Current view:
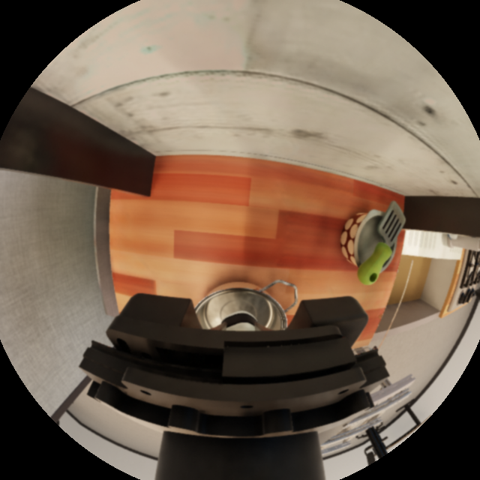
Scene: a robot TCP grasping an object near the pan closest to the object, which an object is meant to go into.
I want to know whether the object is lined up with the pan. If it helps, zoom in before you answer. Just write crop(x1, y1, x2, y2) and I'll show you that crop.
crop(140, 230, 320, 410)
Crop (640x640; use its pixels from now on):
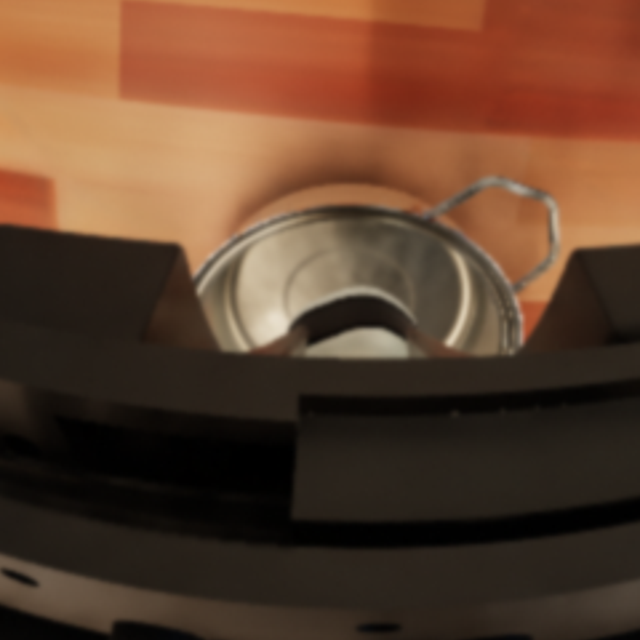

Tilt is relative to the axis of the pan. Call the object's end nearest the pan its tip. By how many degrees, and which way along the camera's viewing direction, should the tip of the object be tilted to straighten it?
10° toward the camera

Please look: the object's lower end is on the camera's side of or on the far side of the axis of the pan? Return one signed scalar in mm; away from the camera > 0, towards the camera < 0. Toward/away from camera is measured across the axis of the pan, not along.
-8.8

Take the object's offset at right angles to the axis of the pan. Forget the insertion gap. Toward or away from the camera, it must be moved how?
Away from the camera

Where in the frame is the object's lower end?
[352, 341]

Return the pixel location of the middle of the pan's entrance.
[349, 358]

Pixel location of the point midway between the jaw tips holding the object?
[353, 340]

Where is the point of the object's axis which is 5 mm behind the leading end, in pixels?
[352, 349]

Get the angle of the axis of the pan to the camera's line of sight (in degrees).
39 degrees

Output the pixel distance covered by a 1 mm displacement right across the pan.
3.6

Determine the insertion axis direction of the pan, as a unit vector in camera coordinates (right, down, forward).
[-0.01, -0.17, 0.99]

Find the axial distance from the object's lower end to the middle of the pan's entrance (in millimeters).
3.0 mm

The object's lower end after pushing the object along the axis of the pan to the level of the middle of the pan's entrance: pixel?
[352, 334]

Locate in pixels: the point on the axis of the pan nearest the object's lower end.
[349, 365]
